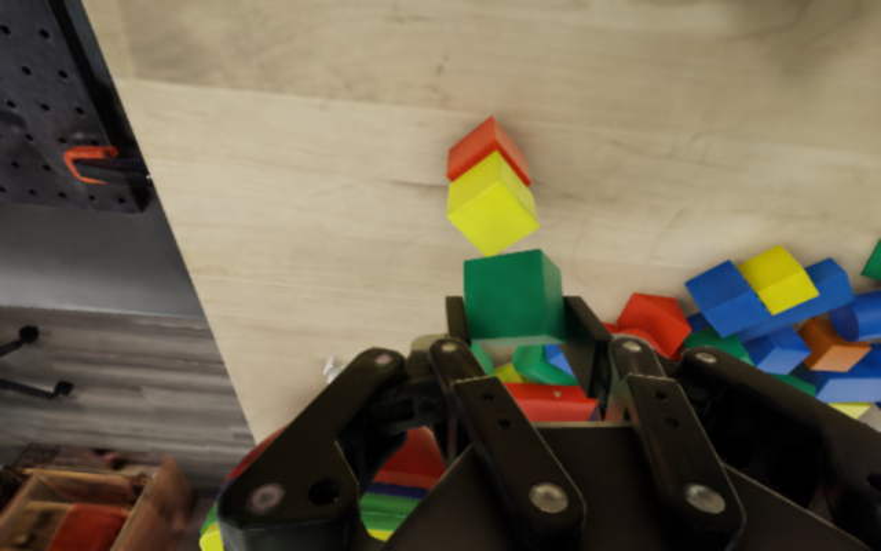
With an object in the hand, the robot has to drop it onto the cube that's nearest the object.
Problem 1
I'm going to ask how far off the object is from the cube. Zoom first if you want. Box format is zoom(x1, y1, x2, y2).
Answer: zoom(410, 130, 670, 390)
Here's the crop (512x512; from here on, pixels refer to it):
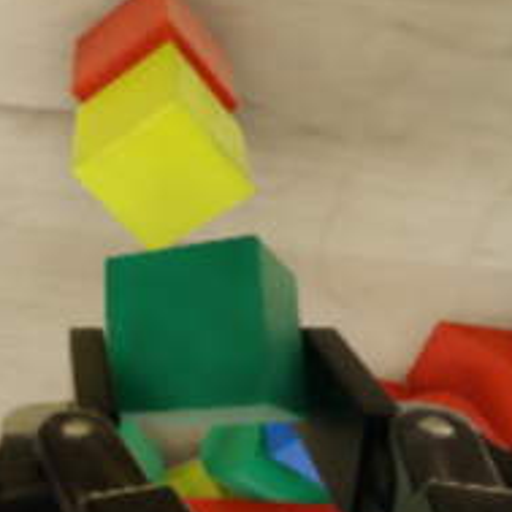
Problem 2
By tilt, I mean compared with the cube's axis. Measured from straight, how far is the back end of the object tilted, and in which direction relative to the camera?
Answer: 34.3°, away from the camera
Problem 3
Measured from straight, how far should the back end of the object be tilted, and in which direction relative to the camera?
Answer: 34.3°, toward the camera
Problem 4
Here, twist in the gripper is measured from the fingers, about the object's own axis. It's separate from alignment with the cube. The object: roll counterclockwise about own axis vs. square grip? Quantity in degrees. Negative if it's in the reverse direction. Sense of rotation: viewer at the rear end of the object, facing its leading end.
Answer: 29.4
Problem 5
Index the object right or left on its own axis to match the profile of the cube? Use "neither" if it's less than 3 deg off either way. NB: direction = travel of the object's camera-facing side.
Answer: left
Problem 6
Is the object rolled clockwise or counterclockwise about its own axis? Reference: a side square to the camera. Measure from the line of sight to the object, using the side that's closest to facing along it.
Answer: counterclockwise
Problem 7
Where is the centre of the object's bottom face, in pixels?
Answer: (203, 266)
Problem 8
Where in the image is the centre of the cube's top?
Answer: (163, 183)
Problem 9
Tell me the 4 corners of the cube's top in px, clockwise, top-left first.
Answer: (70, 173), (177, 98), (257, 194), (151, 257)
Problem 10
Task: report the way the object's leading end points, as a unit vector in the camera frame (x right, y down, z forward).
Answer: [-0.01, -0.97, 0.26]
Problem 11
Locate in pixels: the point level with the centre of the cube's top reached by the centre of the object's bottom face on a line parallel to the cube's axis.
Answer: (192, 181)
